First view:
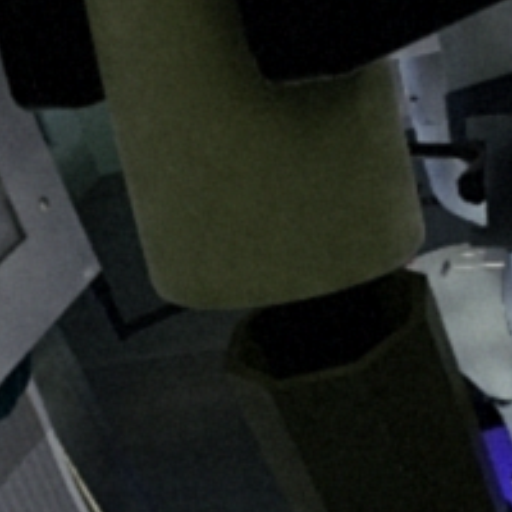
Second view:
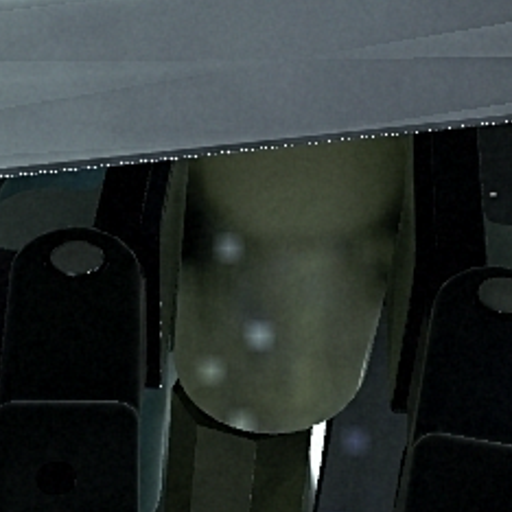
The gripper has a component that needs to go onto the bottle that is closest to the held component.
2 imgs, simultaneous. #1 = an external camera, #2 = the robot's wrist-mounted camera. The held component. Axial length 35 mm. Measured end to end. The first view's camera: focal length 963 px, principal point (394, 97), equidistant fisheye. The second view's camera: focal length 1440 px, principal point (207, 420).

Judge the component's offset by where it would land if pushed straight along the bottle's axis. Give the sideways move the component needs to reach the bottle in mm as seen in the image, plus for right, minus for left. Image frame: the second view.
-2.0 mm

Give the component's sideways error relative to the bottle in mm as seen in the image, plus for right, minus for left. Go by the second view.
+2.0 mm

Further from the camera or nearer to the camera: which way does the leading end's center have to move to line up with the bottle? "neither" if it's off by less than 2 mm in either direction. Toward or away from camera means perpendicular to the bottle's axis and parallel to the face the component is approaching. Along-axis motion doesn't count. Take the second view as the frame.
neither

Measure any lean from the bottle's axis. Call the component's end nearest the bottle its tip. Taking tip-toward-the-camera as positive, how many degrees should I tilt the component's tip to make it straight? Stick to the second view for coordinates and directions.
14 degrees

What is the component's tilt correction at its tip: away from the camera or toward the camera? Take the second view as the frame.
The tip needs 14° toward the camera.
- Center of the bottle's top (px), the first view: (325, 319)
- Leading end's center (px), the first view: (291, 268)
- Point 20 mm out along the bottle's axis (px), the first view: (248, 123)
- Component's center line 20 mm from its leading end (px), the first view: (248, 51)
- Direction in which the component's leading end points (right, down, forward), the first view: [0.17, 0.98, 0.10]
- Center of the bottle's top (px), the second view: (251, 390)
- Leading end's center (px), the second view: (269, 360)
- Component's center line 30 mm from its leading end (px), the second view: (290, 190)
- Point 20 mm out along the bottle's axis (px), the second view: (264, 261)
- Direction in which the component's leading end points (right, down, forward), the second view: [-0.04, 0.60, 0.80]
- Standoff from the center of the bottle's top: 5.4 mm
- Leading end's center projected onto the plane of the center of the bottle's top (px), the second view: (266, 393)
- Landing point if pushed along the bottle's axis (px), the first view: (311, 316)

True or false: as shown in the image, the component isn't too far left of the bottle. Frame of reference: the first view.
False

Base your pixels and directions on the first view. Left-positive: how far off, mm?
1.1 mm
